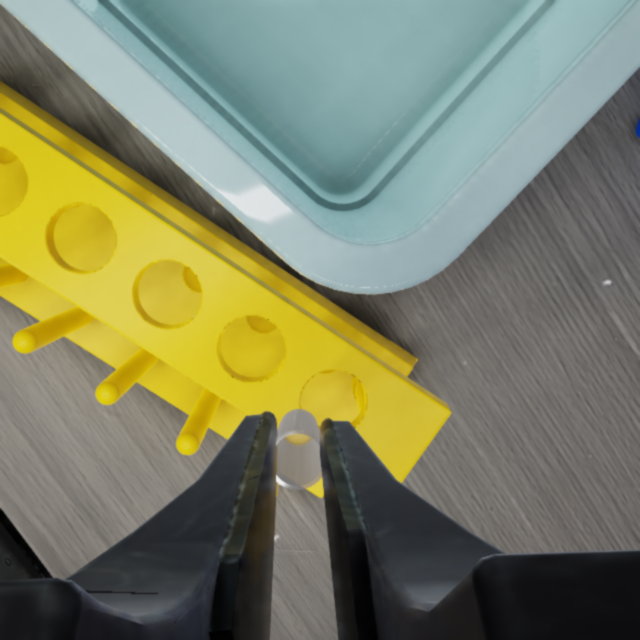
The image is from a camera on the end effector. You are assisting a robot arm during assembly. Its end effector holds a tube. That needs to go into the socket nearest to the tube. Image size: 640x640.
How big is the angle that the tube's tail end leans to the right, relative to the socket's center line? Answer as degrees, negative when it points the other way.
1
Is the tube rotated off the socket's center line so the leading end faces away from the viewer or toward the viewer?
away
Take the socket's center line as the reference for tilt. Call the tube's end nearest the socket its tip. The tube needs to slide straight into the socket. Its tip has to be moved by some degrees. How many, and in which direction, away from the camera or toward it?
12 degrees, toward the camera.
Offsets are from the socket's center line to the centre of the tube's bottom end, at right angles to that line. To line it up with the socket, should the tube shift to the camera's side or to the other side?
the camera's side
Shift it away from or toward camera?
Toward
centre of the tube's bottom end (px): (298, 426)
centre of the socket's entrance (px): (333, 402)
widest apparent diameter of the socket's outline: 67 px
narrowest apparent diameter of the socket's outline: 64 px
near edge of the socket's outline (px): (331, 370)
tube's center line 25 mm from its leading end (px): (298, 434)
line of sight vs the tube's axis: 5°
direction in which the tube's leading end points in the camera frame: [-0.03, 0.06, 1.00]
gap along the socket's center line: 15.6 mm
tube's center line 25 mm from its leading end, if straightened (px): (298, 453)
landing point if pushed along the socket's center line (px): (298, 412)
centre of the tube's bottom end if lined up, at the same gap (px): (335, 415)
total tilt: 12°
